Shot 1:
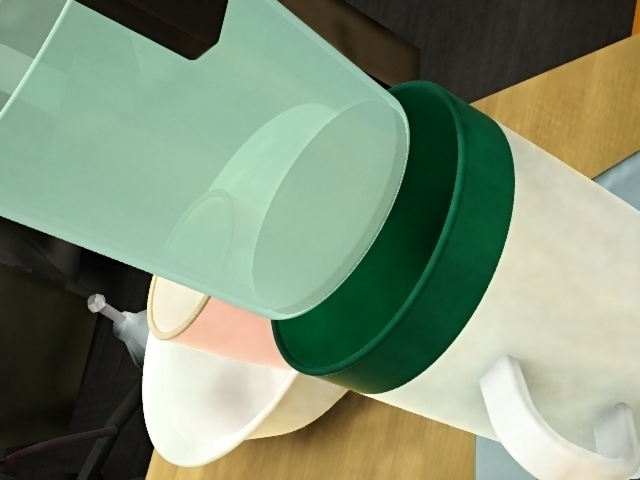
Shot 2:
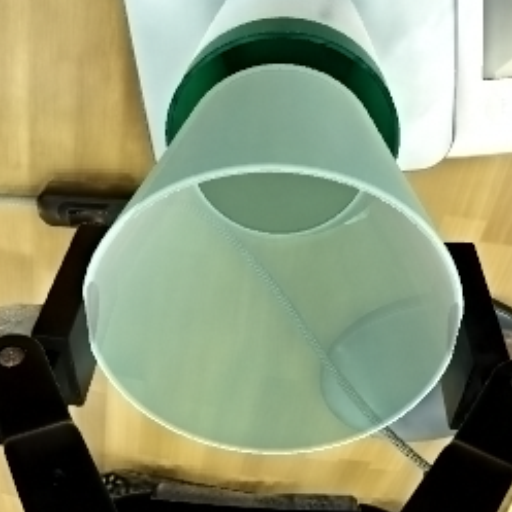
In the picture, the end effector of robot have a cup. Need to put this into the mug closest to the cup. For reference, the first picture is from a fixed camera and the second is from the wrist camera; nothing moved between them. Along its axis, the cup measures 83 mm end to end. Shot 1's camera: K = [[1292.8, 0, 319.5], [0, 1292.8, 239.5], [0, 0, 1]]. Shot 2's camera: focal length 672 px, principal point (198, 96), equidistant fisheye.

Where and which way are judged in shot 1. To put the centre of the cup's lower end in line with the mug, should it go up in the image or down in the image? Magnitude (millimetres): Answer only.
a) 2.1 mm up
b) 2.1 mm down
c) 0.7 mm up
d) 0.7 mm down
d
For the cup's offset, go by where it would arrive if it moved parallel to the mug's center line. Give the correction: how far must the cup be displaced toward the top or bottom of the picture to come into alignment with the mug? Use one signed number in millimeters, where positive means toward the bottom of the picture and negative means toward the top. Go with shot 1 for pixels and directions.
+0.7 mm
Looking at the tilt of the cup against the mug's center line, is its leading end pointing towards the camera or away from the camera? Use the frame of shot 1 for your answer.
towards
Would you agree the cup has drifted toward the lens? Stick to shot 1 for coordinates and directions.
No
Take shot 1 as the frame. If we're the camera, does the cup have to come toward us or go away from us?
toward us
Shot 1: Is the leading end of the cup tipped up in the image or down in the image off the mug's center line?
down
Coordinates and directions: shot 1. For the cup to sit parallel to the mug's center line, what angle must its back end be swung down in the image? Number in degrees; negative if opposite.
4
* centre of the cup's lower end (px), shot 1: (330, 207)
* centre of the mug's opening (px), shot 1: (358, 224)
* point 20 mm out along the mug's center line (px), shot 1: (288, 190)
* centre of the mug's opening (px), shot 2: (282, 144)
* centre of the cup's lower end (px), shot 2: (280, 154)
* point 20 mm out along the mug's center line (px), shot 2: (279, 178)
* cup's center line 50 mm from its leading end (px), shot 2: (275, 246)
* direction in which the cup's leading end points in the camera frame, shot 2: [0.13, -0.36, 0.92]
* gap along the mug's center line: 8.0 mm
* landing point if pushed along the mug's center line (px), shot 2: (281, 141)
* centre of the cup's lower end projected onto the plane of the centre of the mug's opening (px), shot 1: (357, 220)
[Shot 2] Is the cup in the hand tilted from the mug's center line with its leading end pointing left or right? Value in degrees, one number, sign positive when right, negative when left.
-1
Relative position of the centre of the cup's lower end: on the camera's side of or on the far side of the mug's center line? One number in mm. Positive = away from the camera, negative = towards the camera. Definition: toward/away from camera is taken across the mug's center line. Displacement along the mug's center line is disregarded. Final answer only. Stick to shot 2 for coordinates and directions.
-1.0
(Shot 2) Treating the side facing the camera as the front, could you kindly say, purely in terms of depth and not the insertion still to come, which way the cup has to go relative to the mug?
Toward the back
